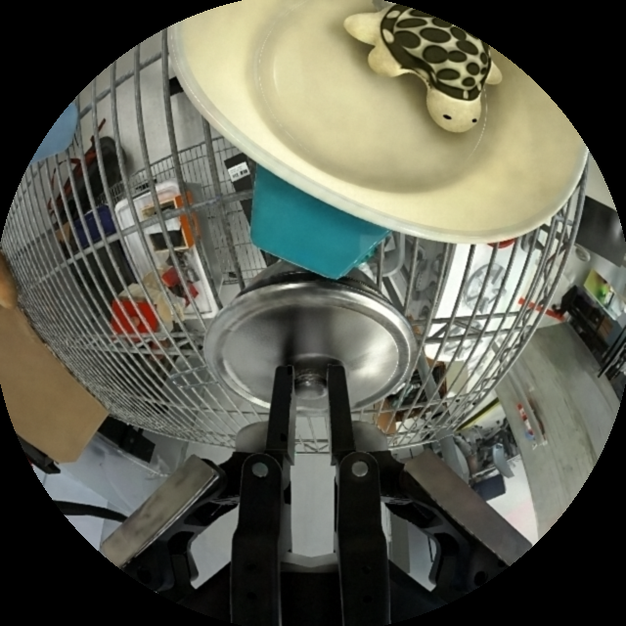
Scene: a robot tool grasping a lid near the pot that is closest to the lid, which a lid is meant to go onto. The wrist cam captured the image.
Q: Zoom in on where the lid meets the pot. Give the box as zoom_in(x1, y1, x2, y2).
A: zoom_in(140, 160, 450, 470)
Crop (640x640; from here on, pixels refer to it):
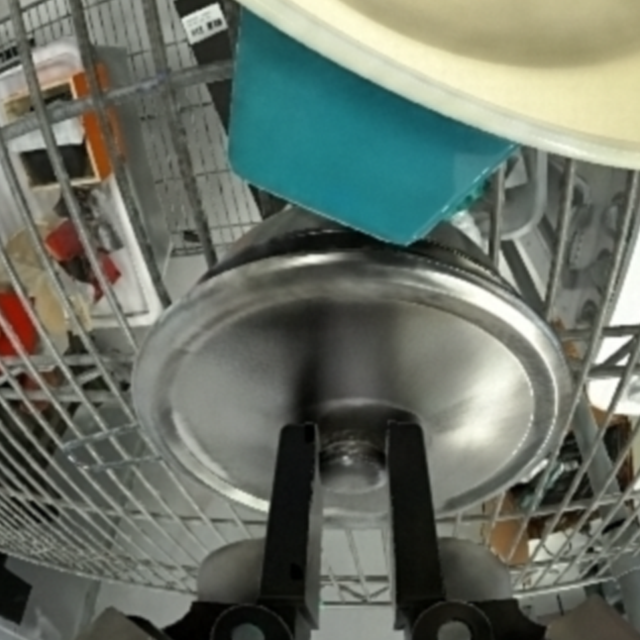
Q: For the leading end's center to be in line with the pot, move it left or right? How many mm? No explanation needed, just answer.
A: 0.5 mm right
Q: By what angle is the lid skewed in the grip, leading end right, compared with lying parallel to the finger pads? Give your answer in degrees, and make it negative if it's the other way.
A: 0.5
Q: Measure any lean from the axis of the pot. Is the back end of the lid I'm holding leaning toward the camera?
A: No.
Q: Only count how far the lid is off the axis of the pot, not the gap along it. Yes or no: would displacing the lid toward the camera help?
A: No
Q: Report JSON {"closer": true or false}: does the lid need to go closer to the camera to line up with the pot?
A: {"closer": false}
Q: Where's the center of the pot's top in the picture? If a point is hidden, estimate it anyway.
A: [355, 404]
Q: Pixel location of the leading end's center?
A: [352, 437]
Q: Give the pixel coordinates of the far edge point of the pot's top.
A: [351, 497]
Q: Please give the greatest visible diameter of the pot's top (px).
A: 383
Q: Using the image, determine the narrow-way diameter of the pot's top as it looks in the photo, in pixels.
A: 264
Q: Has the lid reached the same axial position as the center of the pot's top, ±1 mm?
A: no
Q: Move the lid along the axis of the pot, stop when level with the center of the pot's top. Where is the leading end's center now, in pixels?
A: [353, 389]
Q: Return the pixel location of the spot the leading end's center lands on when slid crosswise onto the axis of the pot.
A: [353, 451]
